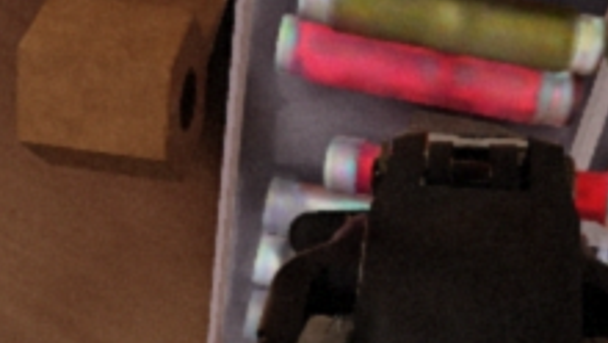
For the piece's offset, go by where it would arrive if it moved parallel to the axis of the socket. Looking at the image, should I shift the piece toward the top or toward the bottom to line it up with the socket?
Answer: Shift it toward the top of the image.
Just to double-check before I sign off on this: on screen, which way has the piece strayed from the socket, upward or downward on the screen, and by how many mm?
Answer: Downward, 9.3 mm
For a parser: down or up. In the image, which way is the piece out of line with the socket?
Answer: down
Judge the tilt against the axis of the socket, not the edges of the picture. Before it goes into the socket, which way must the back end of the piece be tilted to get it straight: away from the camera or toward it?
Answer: The back end must be tilted 11.4° away from the camera.
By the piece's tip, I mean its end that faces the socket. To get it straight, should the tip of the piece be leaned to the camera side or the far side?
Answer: Lean it 11.4° to the camera side.
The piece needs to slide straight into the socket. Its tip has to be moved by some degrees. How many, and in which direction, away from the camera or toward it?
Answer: 11.4 degrees, toward the camera.
